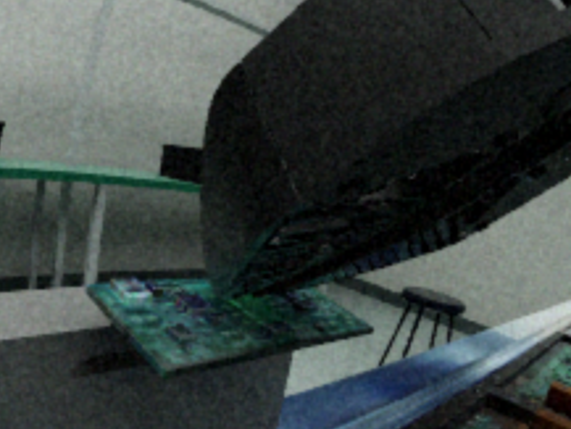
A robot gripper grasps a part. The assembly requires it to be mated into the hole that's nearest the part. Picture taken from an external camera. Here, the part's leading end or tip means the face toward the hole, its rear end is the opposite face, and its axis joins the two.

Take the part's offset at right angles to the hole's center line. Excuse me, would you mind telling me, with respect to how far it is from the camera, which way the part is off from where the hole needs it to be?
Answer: Too near the camera
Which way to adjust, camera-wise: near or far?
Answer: Far.
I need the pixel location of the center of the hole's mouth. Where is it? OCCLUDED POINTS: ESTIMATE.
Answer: [188, 348]
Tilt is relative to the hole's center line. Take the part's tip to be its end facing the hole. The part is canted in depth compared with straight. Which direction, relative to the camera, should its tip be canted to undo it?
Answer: Away from the camera
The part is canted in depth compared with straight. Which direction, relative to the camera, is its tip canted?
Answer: Toward the camera
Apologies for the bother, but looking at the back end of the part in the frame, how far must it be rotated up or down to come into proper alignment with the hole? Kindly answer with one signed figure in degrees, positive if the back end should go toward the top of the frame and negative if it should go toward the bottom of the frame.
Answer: +9°
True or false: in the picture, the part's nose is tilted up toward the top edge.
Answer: True
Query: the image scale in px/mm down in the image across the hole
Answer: 3.8
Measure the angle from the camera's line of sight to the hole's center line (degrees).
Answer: 45 degrees
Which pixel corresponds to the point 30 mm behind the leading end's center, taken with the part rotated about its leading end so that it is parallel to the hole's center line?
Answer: [295, 317]
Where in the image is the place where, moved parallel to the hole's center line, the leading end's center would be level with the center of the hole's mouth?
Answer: [202, 275]
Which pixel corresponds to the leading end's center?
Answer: [206, 277]
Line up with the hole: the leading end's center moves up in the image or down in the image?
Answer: Down
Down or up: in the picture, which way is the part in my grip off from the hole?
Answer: up
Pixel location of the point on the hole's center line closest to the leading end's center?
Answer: [192, 351]
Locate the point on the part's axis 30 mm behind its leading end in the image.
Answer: [289, 339]
